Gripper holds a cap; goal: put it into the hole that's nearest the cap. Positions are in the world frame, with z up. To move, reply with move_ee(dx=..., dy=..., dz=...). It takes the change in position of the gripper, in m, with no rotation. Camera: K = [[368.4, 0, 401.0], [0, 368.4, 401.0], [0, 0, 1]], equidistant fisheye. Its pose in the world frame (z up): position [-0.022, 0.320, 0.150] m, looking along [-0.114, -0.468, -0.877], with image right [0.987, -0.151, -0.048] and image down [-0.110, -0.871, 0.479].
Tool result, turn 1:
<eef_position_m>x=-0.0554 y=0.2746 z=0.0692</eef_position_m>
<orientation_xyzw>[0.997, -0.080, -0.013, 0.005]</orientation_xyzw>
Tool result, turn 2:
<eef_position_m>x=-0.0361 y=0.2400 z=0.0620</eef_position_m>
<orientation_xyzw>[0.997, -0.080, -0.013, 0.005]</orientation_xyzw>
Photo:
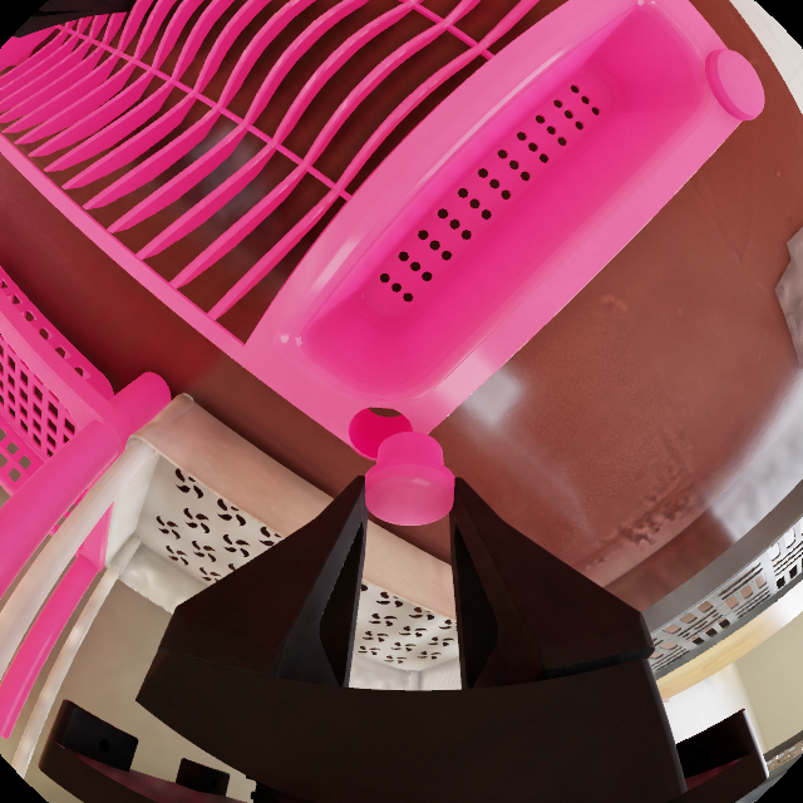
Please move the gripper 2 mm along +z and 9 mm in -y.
move_ee(dx=0.0000, dy=-0.0090, dz=0.0020)
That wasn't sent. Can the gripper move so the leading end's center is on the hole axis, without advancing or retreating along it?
move_ee(dx=-0.0109, dy=0.0022, dz=0.0000)
